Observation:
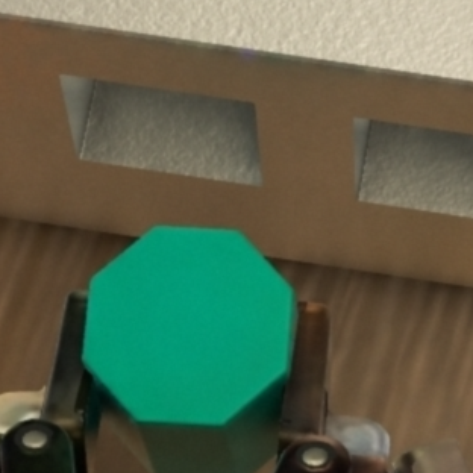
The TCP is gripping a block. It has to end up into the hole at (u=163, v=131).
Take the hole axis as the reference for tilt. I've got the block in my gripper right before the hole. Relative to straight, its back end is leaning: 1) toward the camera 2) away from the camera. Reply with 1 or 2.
2

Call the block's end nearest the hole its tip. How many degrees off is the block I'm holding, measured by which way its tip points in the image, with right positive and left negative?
-5°

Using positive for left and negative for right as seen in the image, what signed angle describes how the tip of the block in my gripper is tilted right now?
5°

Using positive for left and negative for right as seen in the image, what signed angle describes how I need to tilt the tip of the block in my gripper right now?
-5°

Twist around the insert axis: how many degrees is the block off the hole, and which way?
2°, counterclockwise

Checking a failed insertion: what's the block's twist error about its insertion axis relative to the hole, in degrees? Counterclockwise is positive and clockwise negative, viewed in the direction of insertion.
2°

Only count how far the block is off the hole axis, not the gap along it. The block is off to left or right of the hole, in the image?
Right

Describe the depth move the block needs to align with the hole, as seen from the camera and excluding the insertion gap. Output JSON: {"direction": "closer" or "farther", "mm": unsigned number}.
{"direction": "farther", "mm": 16.3}

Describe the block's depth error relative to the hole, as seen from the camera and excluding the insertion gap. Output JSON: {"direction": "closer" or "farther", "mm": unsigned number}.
{"direction": "closer", "mm": 16.3}

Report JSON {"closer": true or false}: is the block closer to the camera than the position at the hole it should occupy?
{"closer": true}

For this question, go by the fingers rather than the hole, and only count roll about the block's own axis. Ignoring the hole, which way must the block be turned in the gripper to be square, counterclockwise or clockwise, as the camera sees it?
It must be turned clockwise in the gripper.
